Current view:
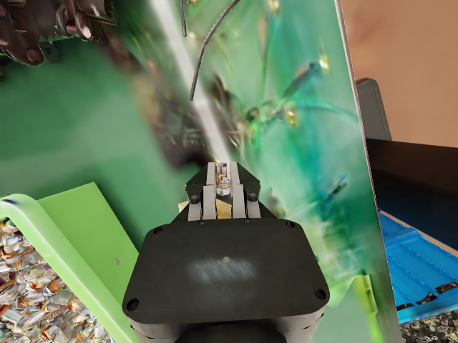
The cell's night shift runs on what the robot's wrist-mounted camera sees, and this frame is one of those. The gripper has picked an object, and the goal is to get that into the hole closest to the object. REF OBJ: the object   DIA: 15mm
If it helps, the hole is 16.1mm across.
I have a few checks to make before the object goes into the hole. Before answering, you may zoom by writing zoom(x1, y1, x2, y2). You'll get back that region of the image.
zoom(180, 140, 280, 240)
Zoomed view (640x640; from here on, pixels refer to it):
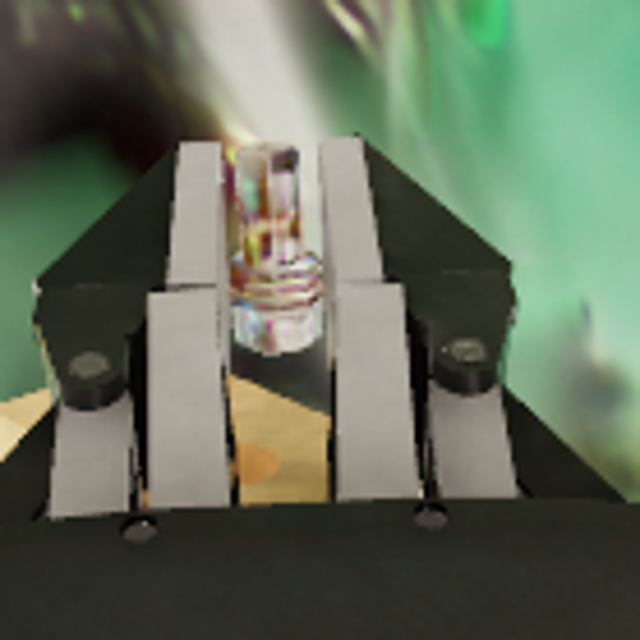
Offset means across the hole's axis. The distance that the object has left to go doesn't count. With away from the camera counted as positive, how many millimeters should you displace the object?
9 mm
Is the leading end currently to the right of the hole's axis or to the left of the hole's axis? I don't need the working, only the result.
Right
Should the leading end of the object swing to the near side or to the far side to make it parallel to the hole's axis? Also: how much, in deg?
0°
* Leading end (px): [278, 340]
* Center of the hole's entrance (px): [232, 464]
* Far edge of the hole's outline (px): [231, 444]
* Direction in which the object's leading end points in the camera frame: [0.05, 0.97, 0.24]
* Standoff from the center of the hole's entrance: 0.025 m
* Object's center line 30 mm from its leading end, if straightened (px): [266, 153]
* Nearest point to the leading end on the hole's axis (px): [221, 326]
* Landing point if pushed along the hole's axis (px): [288, 484]
